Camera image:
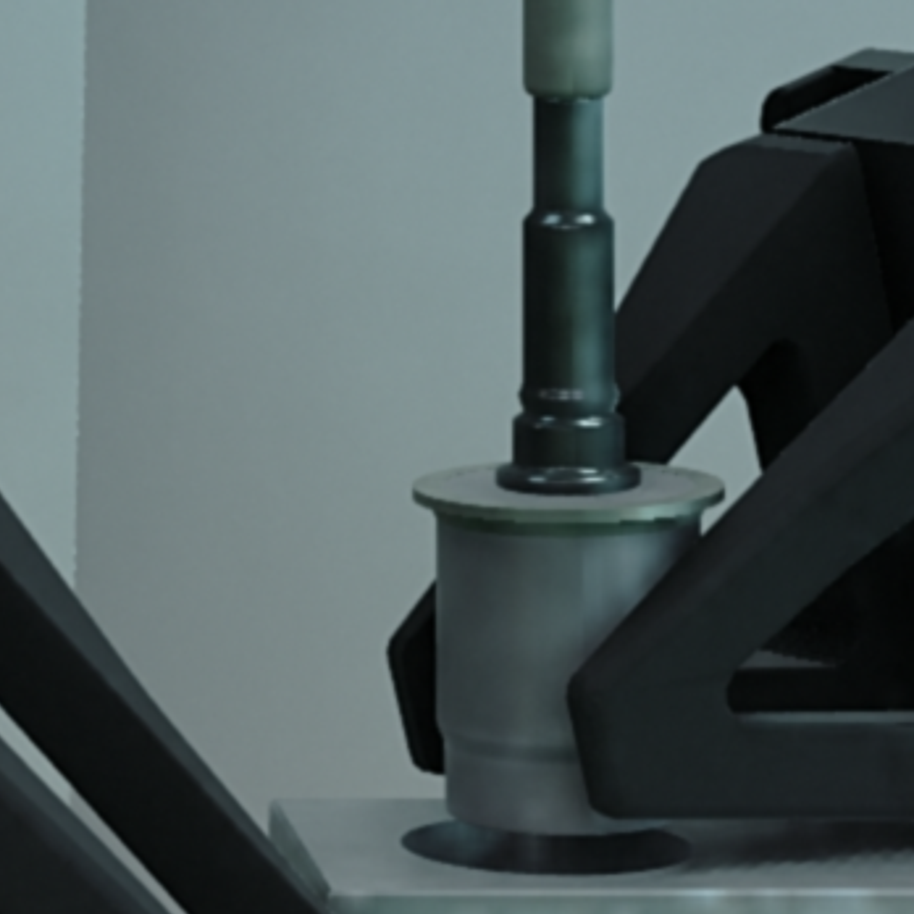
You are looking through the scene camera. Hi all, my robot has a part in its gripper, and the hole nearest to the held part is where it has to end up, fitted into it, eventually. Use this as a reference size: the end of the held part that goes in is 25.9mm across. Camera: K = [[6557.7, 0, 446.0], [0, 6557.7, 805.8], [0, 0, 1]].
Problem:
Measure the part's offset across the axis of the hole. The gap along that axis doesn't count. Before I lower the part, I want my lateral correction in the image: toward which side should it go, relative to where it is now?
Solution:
The left.

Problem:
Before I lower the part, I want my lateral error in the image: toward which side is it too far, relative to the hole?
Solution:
The right.

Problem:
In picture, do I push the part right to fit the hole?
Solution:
No

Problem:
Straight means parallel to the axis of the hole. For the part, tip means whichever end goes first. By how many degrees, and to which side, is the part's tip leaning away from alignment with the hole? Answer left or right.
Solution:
2 degrees, right

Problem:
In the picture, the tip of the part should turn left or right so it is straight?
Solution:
left
